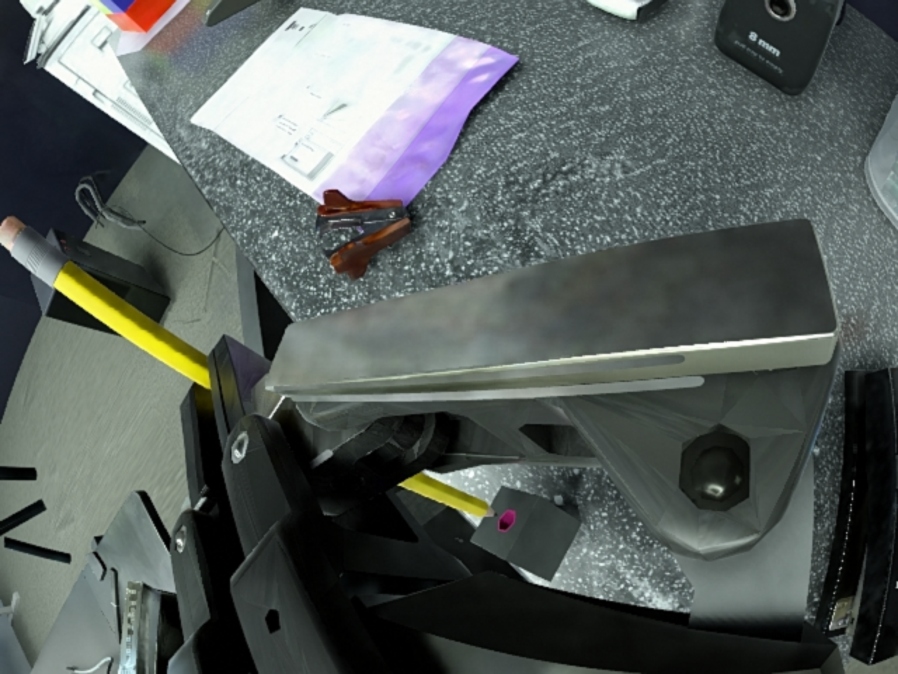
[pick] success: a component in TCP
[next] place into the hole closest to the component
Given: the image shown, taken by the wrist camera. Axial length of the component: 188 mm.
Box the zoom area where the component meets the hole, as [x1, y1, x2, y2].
[420, 460, 570, 610]
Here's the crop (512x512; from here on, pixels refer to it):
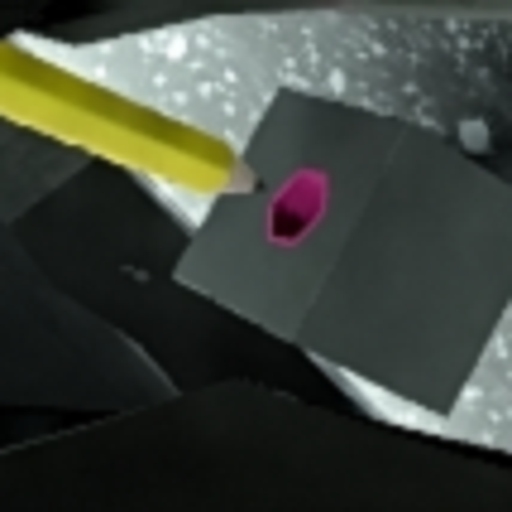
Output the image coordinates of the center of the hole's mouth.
[297, 207]
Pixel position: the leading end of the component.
[265, 188]
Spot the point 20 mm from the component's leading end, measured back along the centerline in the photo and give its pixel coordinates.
[169, 150]
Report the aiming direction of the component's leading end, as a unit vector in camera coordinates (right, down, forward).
[0.62, 0.52, 0.59]
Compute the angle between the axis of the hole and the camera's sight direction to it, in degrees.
55
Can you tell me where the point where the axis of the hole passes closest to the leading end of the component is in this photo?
[267, 189]
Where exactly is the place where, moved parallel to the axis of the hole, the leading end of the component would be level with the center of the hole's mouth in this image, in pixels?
[295, 206]
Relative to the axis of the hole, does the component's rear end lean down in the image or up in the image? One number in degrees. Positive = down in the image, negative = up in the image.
5
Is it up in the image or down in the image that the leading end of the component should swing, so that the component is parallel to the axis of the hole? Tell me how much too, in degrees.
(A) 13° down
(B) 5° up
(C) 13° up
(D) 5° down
D
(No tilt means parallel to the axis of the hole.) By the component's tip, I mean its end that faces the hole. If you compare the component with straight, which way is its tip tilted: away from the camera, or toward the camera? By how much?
Away from the camera, 22 degrees
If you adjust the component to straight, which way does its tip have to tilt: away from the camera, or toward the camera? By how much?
Toward the camera, 22 degrees
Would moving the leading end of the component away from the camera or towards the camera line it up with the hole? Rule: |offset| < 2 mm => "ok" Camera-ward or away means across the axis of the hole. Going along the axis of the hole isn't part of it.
ok
